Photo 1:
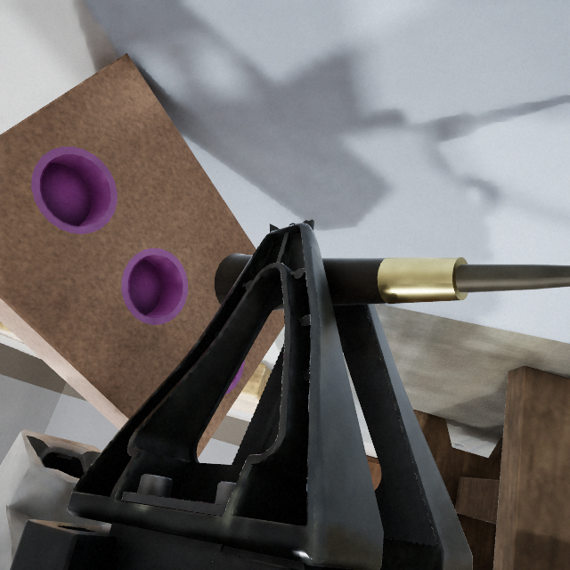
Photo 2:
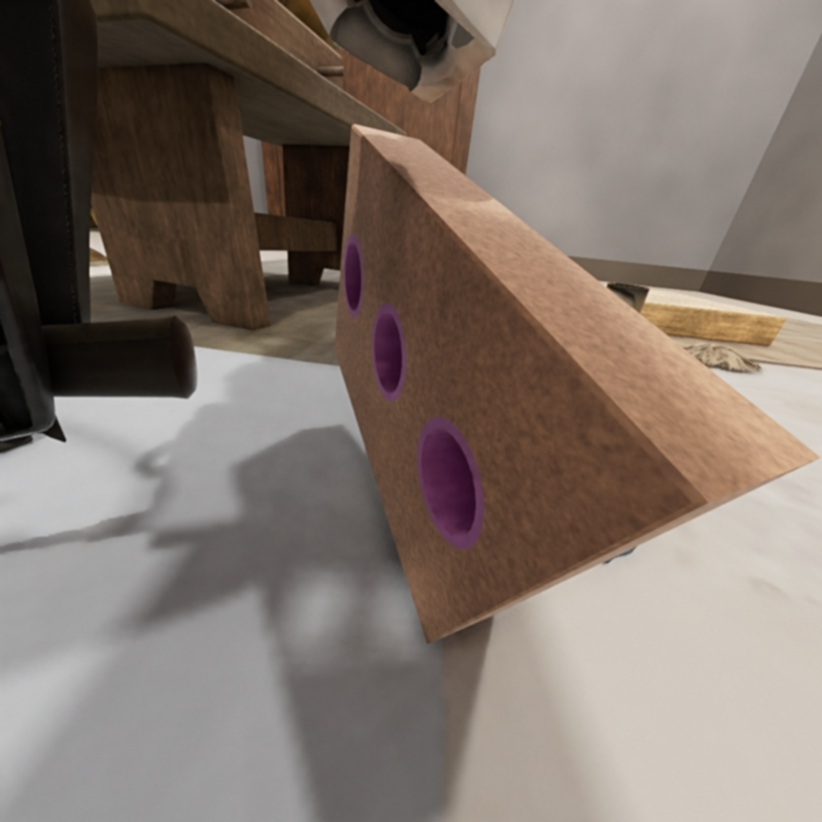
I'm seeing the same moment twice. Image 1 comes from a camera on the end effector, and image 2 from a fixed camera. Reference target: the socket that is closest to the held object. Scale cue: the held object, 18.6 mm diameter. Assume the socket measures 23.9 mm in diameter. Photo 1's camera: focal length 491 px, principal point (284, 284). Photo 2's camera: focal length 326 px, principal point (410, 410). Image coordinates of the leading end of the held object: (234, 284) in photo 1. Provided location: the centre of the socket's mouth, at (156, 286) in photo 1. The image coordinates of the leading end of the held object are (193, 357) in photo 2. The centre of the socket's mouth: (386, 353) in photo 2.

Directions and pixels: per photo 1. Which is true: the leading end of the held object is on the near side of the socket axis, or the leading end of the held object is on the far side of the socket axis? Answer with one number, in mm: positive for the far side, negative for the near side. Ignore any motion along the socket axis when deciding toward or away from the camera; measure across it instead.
-4.4
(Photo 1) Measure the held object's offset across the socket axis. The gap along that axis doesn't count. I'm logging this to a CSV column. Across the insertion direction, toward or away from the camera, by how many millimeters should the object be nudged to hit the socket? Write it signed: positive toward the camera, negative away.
-4.4
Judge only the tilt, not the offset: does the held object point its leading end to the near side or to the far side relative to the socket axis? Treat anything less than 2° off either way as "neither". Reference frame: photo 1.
neither
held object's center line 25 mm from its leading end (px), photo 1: (295, 282)
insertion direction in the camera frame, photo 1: [-0.74, 0.03, 0.67]
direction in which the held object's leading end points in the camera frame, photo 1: [-0.73, 0.02, 0.68]
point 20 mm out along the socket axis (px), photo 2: (318, 356)
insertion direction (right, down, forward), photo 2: [0.91, -0.11, 0.39]
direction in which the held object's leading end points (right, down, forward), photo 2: [0.91, -0.10, 0.40]
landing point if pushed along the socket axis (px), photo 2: (391, 349)
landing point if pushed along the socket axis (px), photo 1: (146, 287)
